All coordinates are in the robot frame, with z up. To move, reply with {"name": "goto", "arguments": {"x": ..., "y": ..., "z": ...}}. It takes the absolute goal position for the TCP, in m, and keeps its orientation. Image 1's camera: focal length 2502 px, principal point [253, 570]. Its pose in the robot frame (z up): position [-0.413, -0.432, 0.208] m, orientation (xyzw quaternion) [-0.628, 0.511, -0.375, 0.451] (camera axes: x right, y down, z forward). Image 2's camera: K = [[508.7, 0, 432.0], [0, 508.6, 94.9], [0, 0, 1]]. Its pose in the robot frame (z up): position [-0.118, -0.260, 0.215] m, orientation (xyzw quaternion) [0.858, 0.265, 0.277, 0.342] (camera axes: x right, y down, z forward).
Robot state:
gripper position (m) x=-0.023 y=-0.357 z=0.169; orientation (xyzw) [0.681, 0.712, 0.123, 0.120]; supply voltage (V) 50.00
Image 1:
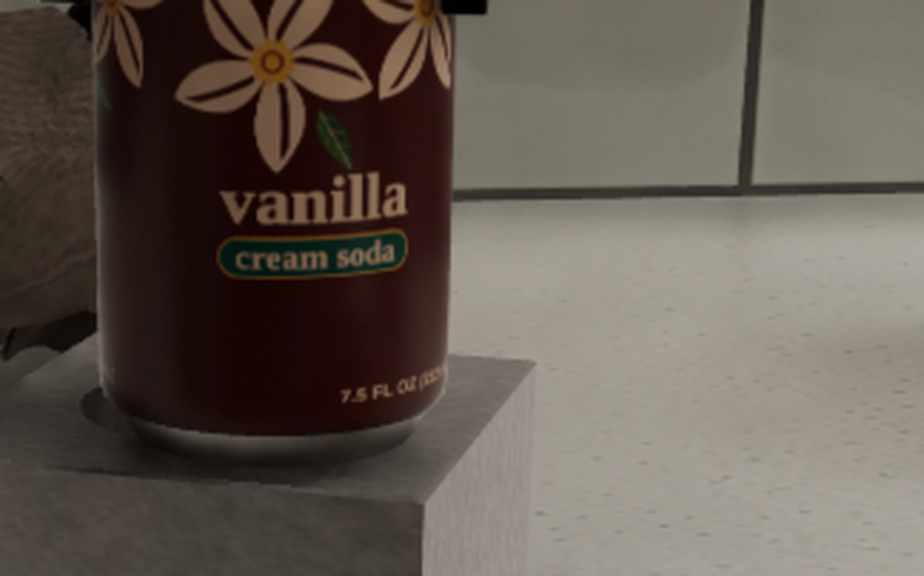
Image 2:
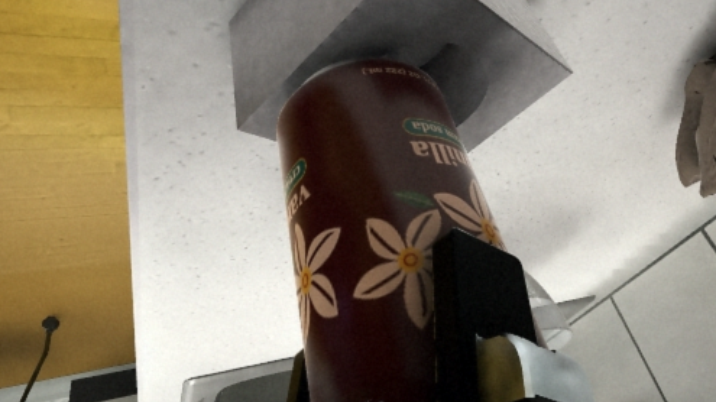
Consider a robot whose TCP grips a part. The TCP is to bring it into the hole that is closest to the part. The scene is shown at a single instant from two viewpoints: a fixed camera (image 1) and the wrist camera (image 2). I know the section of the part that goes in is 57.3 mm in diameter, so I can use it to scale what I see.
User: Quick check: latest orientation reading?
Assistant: [0.681, 0.712, 0.123, 0.120]
